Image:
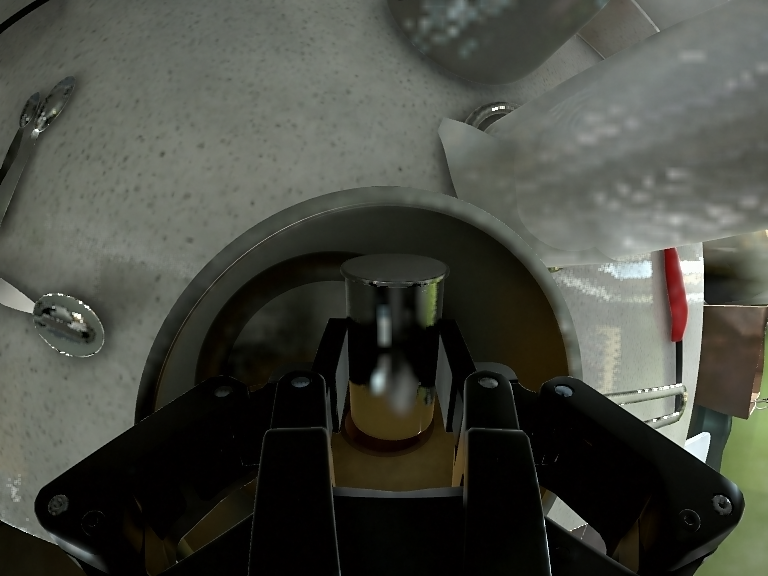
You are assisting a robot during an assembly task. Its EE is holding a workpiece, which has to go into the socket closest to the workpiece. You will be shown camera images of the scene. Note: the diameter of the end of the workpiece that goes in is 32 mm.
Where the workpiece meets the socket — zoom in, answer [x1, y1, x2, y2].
[220, 170, 520, 470]
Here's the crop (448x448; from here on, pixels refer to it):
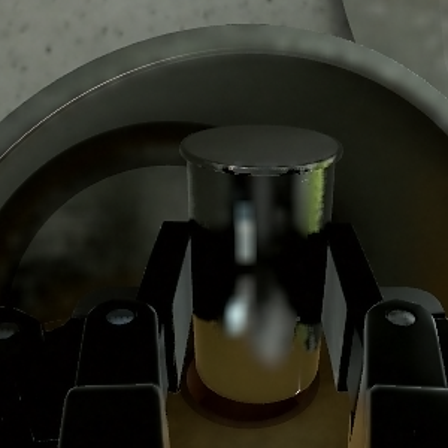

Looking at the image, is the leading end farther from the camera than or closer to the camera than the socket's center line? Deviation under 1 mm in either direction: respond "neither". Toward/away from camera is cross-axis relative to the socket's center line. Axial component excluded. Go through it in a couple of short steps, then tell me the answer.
Leading end at (256, 364), socket at (248, 375)
Gap along the axis ≈ 3.5 mm
Pushed straight in, it lands at (256, 374)
Its miss has a component of 1.3 px farther from the camera
Scale that way ≈ 2.58 px/mm
Offset = 1.3 / 2.58 = 0.5 mm
Answer: neither

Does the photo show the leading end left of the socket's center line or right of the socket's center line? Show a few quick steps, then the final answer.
Leading end at (256, 364), socket at (248, 375)
Gap along the axis ≈ 3.5 mm
Pushed straight in, it lands at (256, 374)
Its miss has a component of 7.9 px right
Scale that way ≈ 3.75 px/mm
Offset = 7.9 / 3.75 = 2.1 mm
Answer: Right

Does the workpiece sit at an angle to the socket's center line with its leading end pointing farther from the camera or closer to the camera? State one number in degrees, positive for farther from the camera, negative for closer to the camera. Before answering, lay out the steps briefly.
Leading end at (256, 364)
50 mm back along its center line: (260, 186)
If it were straight, that would be at (259, 192)
The difference has a component of 6.9 px farther from the camera
At about 1.91 px/mm, that's 6.9 / 1.91 = 3.6 mm
Its rear end leans asin(3.6 / 50) = 4° that way, so its leading end points closer to the camera
Answer: -4
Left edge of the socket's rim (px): (186, 373)
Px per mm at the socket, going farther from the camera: 2.6
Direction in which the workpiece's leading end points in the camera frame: [-0.01, 0.95, 0.32]
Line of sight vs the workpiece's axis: 51°
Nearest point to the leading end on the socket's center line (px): (248, 366)
